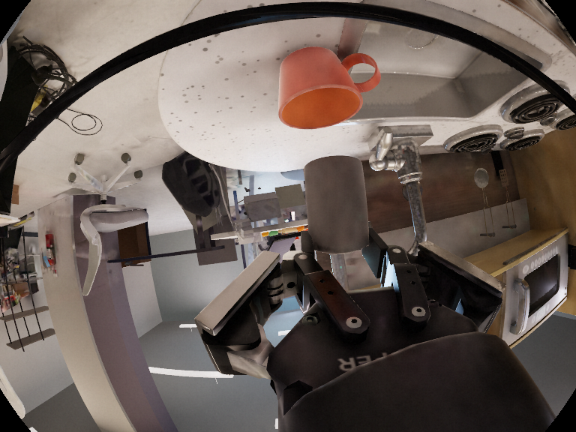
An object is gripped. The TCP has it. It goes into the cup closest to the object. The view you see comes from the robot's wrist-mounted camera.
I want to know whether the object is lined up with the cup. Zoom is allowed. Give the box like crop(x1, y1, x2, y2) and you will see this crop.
crop(170, 70, 450, 350)
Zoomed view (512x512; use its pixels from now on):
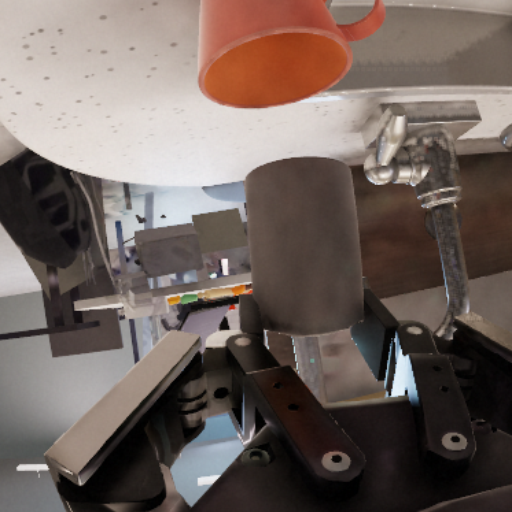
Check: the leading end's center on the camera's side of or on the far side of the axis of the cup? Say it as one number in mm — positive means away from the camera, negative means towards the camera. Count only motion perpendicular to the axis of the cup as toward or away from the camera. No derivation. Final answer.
24.6
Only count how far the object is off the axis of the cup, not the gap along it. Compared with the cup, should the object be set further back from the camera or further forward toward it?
Further forward
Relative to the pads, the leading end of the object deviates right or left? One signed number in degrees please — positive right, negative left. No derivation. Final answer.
-1
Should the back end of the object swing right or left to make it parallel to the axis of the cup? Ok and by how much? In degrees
right, 5 deg
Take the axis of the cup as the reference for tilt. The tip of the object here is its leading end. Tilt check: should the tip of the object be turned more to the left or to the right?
left
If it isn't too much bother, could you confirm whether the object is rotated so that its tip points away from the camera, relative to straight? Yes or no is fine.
Yes
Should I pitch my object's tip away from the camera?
No.
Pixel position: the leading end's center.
(297, 176)
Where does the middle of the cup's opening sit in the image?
(276, 74)
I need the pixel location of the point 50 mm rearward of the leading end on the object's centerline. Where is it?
(309, 300)
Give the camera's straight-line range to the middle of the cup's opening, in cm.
16.2 cm
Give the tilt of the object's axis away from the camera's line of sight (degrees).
71 deg
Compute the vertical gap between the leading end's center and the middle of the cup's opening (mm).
33.7 mm
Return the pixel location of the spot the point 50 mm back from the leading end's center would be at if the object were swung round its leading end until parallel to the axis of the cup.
(321, 299)
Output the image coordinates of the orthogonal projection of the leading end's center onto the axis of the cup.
(296, 158)
